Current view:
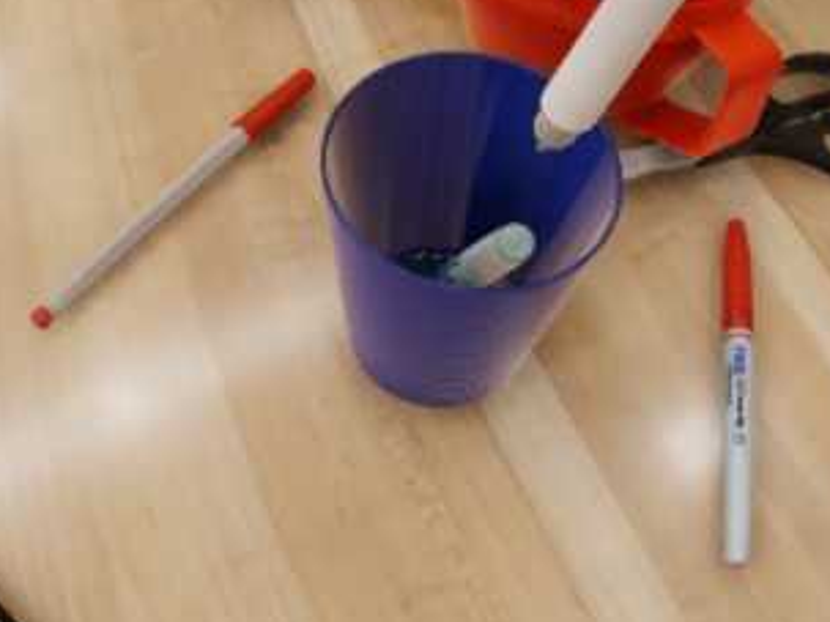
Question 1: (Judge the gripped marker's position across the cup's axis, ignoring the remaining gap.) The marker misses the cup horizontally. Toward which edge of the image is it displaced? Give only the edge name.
right

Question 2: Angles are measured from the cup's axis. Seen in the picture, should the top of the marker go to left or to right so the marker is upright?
left

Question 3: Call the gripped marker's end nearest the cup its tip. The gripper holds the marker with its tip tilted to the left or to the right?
The tip is tilted to the left.

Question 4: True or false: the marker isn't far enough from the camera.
True
